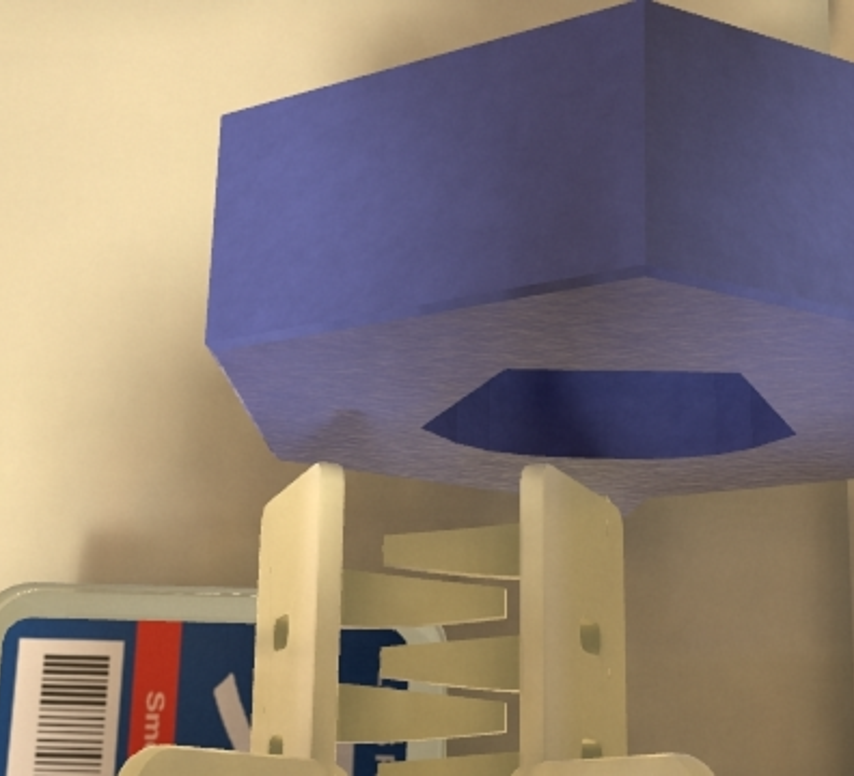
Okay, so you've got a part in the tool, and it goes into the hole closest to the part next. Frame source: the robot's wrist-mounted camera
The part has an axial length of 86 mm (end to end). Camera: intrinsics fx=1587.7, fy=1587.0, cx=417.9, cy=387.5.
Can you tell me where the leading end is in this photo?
(439, 493)
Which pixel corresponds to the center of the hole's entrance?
(610, 418)
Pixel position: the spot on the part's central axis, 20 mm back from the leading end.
(435, 719)
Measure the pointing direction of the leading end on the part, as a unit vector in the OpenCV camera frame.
[0.02, -0.96, 0.28]
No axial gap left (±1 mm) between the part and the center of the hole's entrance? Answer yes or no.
No
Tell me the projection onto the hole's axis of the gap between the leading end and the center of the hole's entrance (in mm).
7.6 mm
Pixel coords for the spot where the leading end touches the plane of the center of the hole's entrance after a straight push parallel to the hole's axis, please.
(441, 412)
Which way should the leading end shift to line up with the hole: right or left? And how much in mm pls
Right, 15.4 mm
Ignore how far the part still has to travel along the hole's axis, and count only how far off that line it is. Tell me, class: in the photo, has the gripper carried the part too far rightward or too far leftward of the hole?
It has carried it too far leftward.
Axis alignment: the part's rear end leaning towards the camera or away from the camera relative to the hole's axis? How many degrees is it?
Towards, 1°
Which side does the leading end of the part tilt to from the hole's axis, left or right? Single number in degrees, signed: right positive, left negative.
-1
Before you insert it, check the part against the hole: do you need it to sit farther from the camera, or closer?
Farther
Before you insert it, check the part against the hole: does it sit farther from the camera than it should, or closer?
Closer
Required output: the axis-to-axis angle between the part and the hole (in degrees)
1°
